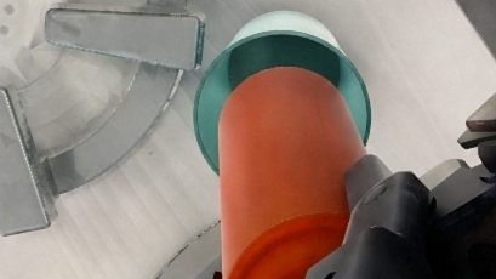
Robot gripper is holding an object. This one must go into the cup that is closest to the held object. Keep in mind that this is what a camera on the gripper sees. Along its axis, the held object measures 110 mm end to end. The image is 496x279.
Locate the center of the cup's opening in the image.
(282, 118)
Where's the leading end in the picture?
(284, 128)
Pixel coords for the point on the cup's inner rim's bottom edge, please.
(282, 199)
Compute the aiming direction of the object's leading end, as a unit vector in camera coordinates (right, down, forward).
[-0.08, -0.35, 0.93]
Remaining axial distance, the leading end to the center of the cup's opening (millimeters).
Unclear when looking along the axis: probably 7 to 33 mm. A side view would help.
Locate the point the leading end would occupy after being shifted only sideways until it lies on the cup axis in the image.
(281, 129)
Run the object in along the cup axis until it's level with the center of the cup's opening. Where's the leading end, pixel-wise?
(285, 117)
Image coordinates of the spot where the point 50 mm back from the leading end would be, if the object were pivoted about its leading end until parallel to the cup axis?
(282, 190)
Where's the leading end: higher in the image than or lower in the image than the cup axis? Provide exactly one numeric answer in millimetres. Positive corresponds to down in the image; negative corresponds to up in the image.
-0.2
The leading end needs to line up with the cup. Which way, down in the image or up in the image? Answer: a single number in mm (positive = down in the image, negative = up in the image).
0.2
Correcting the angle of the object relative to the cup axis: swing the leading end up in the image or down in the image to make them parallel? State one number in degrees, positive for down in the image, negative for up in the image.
7
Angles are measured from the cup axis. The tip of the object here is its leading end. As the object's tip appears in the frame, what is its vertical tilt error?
Tip tilted up
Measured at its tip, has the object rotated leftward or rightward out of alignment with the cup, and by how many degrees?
Leftward, 5°
